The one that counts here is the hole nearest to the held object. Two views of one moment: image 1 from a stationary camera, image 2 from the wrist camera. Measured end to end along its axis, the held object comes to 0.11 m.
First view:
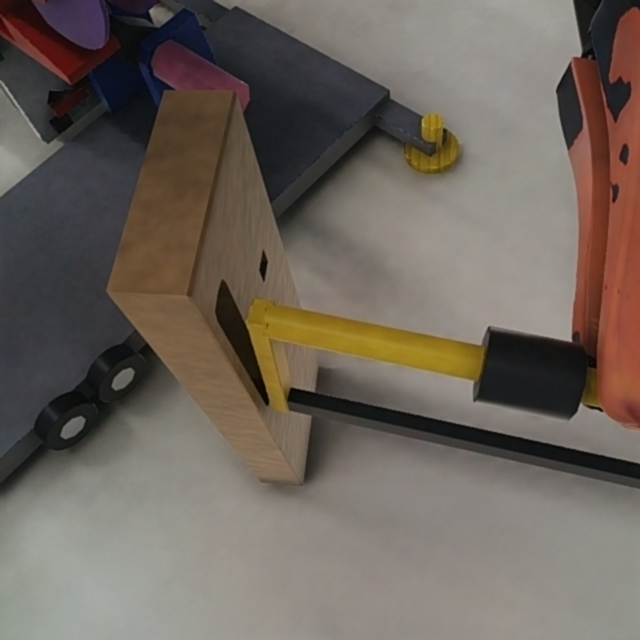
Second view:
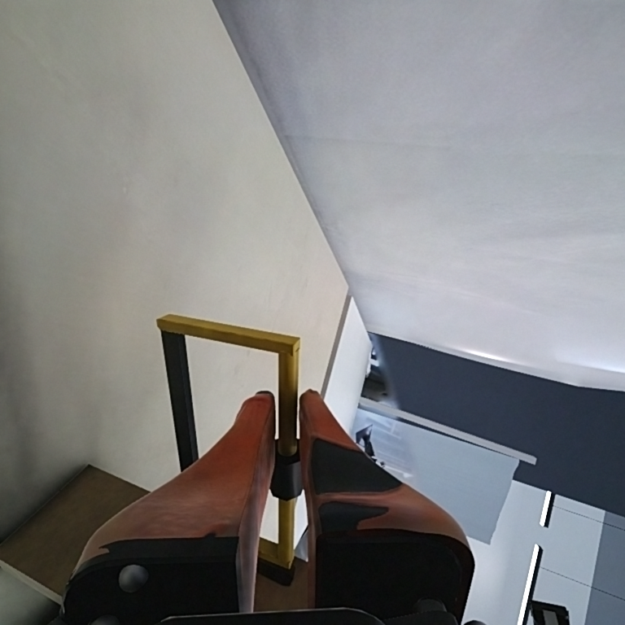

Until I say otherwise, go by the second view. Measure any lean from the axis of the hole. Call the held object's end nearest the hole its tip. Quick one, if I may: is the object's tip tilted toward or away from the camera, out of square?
Toward

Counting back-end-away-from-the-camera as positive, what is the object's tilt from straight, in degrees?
8 degrees

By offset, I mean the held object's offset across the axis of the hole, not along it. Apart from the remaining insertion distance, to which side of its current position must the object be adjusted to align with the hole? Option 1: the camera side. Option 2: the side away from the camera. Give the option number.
1

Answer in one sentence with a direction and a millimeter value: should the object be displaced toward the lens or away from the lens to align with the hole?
It should be displaced 2 mm toward the lens.

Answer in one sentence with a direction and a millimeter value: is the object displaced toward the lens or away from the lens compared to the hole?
It is displaced 2 mm away from the lens.
